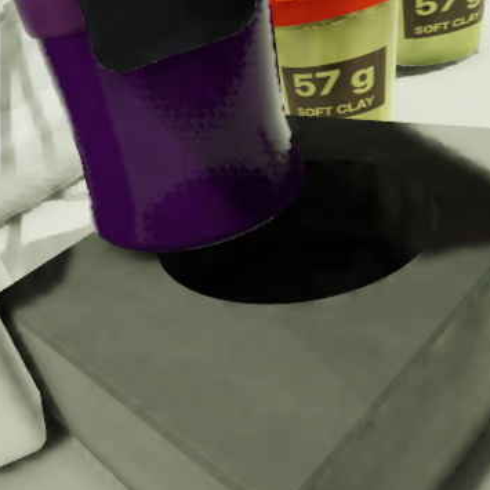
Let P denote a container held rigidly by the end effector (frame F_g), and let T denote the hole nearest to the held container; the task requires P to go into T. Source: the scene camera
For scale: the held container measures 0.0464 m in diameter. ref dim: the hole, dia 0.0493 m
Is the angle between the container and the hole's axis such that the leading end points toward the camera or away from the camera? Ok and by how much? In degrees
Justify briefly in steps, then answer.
If it were straight, the container would be seen about 64° from end-on
It's seen about 64° from end-on
Its rear end leans 64 - 64 = 0°
Final answer: 0 degrees
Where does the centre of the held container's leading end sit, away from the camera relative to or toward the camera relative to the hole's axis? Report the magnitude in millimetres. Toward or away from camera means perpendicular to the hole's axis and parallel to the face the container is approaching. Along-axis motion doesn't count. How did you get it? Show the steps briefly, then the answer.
Leading end at (194, 194), hole at (284, 219)
Gap along the axis ≈ 1.5 mm
Pushed straight in, it lands at (195, 200)
Its miss has a component of 36.4 px away from the camera
Scale that way ≈ 2.36 px/mm
Offset = 36.4 / 2.36 = 15.4 mm
Final answer: 15.4 mm away
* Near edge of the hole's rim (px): (313, 300)
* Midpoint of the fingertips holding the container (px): (160, 40)
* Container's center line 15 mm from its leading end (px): (178, 129)
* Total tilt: 0 degrees
